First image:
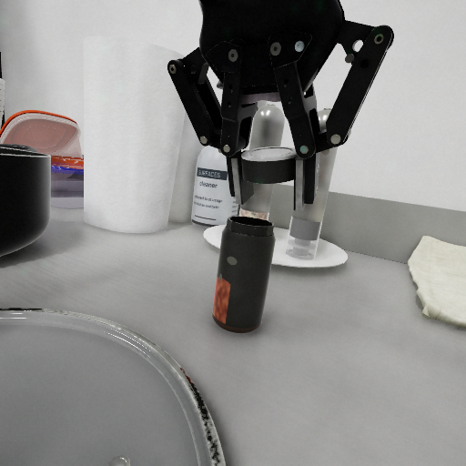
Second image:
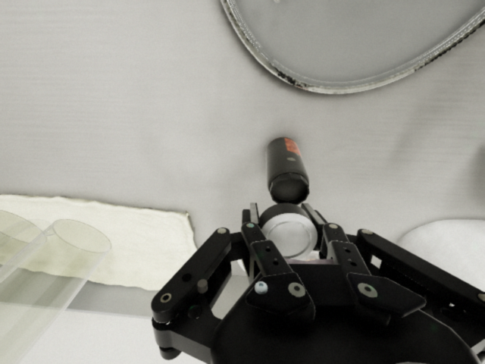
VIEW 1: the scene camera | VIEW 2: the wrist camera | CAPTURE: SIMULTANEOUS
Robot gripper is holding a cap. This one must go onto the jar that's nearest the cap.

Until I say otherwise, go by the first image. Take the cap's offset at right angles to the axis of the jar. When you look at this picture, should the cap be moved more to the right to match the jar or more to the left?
left
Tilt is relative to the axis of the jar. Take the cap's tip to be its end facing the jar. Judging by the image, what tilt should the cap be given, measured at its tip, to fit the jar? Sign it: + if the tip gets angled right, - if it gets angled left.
-10°
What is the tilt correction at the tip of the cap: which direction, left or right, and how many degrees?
Left, 10°
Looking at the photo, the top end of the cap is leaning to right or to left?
left
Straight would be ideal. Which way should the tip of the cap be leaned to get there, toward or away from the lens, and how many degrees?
Toward the lens, 14°
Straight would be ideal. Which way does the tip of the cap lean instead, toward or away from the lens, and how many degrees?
Away from the lens, 14°
